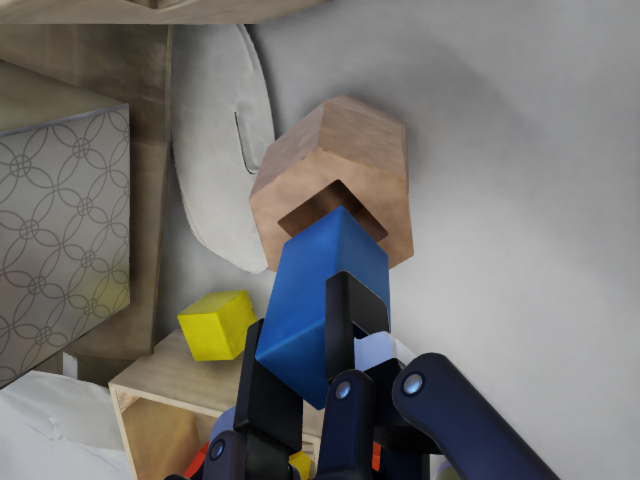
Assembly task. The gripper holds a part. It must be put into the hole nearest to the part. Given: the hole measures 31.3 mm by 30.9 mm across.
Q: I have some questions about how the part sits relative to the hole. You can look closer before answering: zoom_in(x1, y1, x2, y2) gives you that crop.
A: zoom_in(230, 110, 470, 350)
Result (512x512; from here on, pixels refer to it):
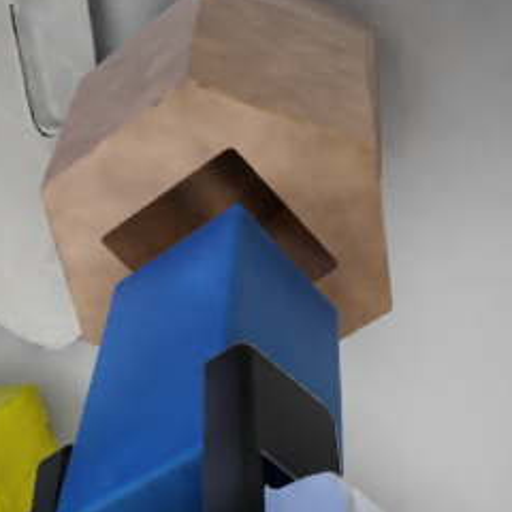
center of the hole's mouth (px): x=220, y=252
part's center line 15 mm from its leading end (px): x=222, y=349
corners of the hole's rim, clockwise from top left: x=98, y=239, x=231, y=143, x=342, y=266, x=210, y=349
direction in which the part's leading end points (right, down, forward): [0.08, -0.57, 0.82]
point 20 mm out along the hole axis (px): x=213, y=319
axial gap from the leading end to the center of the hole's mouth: 1.2 mm
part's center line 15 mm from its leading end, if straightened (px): x=223, y=348
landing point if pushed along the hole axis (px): x=227, y=294
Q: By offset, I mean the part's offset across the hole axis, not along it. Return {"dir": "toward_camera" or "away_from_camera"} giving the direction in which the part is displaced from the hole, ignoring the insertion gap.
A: {"dir": "away_from_camera"}
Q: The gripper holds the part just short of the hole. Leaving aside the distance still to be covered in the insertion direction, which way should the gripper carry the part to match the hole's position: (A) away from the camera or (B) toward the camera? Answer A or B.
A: B
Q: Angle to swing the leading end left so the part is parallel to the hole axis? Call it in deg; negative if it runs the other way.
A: +1
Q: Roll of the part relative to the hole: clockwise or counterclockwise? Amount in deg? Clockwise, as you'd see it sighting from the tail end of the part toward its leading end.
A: 0 degrees
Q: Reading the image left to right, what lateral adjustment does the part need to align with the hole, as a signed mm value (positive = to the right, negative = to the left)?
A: -1.9 mm
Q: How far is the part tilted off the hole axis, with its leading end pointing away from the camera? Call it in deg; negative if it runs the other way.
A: -1
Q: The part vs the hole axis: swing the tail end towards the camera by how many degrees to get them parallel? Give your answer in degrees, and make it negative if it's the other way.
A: +1
